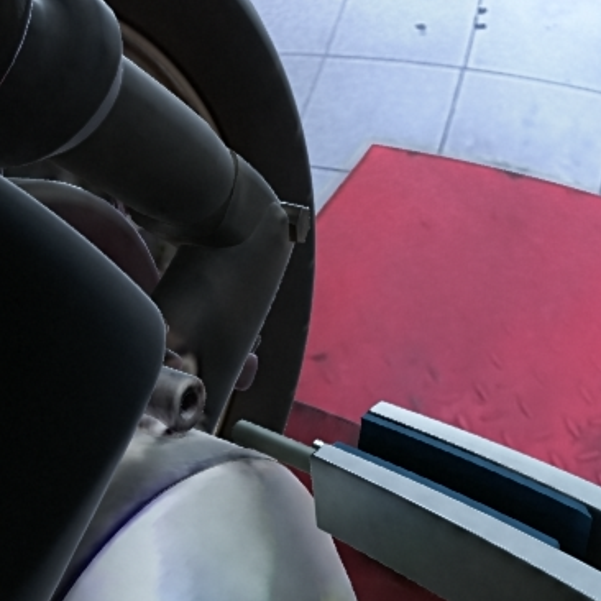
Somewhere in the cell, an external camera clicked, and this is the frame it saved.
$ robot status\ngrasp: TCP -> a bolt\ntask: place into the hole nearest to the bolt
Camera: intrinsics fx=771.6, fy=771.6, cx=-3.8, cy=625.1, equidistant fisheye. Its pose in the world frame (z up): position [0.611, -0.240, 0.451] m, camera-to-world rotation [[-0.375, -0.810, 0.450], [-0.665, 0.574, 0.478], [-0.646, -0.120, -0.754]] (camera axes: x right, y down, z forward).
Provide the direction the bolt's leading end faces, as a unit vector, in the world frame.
[0.89, 0.42, -0.19]
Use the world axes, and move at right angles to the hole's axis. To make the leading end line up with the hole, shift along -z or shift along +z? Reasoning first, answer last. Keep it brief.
Move toward the bottom of the picture ≈ -1.5 mm, along [-0.46, 0.87, -0.17]
Move to the far side ≈ -8.4 mm, along [0.08, -0.15, -0.99]
z: -1.5 × -0.17 + -8.4 × -0.99 = 8.6 mm
Answer: +z
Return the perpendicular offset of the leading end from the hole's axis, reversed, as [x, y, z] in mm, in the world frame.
[0.0, 0.0, 8.5]
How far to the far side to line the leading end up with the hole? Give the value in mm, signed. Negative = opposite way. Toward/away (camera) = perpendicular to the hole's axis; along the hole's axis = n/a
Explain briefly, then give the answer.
Leading end at (238, 430), hole at (189, 405)
Gap along the axis ≈ 10.9 mm
Pushed straight in, it lands at (204, 417)
Its miss has a component of 17.8 px to the far side
Scale that way ≈ 2.12 px/mm
Offset = 17.8 / 2.12 = 8.4 mm
Answer: -8.4
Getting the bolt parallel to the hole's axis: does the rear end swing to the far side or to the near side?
Far side
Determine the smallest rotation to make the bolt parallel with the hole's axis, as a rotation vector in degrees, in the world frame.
[5, -10, 2]
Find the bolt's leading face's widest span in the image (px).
23 px
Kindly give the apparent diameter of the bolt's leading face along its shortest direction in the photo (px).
15 px
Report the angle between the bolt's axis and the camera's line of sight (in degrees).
50°
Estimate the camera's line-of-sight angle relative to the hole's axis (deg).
57°
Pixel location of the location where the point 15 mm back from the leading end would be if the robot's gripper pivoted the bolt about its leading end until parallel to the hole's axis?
(288, 450)
